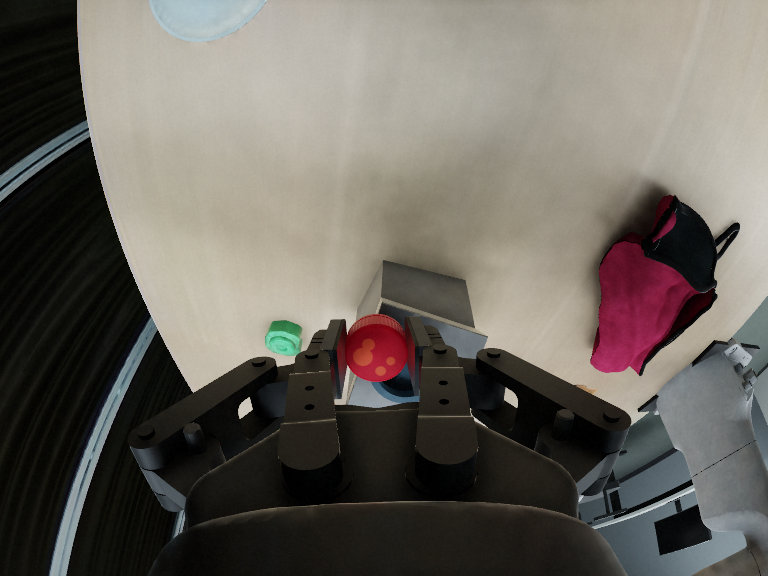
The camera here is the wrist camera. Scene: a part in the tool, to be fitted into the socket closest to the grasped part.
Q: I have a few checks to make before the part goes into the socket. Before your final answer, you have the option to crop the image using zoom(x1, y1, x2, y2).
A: zoom(250, 220, 490, 460)
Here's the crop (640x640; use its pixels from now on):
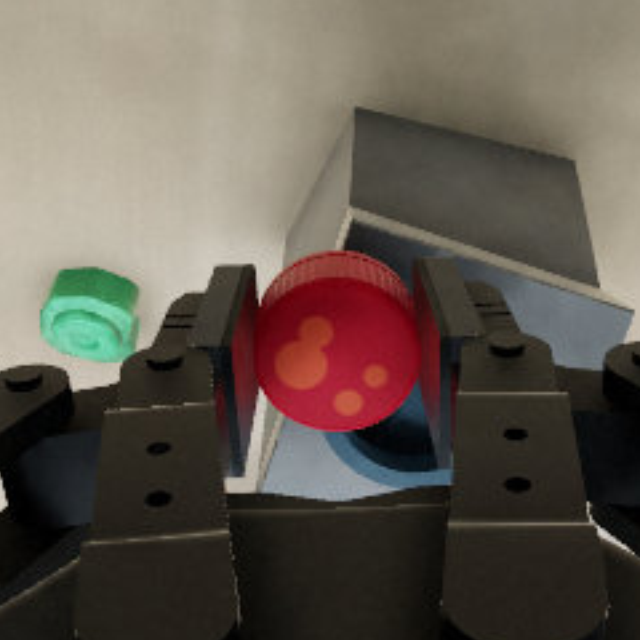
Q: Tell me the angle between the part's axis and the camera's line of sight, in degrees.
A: 22
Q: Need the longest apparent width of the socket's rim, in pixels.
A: 168
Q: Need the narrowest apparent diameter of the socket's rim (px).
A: 157
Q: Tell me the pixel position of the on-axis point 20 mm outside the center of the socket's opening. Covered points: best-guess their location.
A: [429, 429]
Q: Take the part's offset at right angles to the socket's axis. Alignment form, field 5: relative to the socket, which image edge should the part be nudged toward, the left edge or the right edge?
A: Right edge
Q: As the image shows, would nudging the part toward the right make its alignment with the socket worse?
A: No
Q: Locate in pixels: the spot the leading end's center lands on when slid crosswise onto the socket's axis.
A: [420, 403]
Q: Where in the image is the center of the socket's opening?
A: [418, 395]
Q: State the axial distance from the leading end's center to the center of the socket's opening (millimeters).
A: 4.9
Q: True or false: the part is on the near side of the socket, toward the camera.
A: True
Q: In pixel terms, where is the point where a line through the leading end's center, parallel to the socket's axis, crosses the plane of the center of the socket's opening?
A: [336, 320]
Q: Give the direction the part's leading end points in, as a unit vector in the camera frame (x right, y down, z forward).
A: [-0.04, -0.21, 0.98]
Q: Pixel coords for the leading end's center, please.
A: [336, 325]
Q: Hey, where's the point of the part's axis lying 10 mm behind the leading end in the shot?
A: [337, 346]
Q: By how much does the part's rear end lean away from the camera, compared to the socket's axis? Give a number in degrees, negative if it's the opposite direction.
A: 9
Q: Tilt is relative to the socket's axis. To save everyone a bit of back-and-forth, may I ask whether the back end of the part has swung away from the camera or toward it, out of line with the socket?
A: Away
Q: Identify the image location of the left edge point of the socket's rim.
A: [335, 411]
